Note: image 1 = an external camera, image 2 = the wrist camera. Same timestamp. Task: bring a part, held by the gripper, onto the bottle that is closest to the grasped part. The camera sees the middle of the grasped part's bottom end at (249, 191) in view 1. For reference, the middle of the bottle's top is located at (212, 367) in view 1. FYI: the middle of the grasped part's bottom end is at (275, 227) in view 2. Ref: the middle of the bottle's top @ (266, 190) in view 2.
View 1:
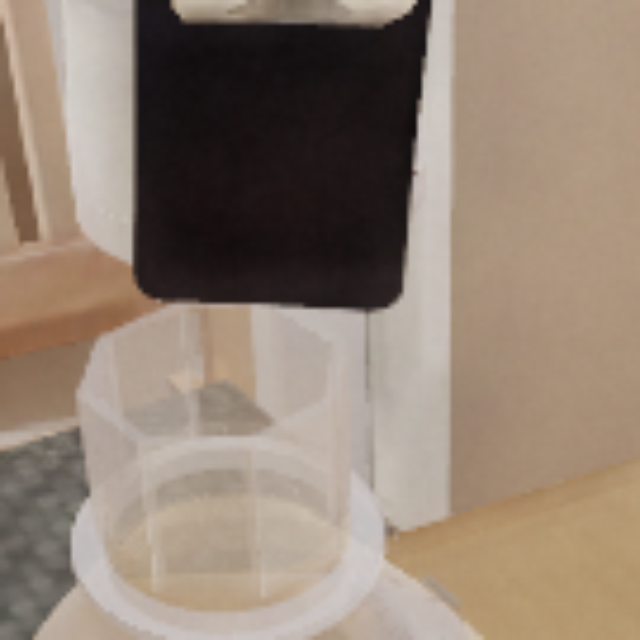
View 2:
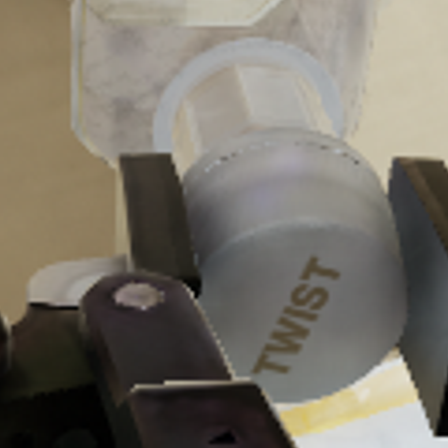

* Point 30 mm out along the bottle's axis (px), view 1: (188, 79)
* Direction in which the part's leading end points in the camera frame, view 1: [0.10, 0.87, 0.49]
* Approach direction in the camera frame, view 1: [0.09, 0.86, 0.50]
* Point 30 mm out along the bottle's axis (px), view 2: (298, 305)
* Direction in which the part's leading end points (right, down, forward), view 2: [0.03, -0.44, 0.90]
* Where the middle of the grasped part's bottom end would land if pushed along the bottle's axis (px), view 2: (257, 164)
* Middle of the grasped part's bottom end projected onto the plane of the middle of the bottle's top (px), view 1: (260, 355)

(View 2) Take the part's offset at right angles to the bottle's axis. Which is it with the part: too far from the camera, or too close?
Too close to the camera, 4.9 mm.

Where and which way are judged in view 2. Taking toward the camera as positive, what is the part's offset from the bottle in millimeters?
4.9 mm

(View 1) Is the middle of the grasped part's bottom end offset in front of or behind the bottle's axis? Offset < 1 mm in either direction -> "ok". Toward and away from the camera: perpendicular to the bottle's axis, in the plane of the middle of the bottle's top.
Behind

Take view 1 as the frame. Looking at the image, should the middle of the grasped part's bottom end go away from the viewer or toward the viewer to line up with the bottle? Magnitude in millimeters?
1.5 mm toward
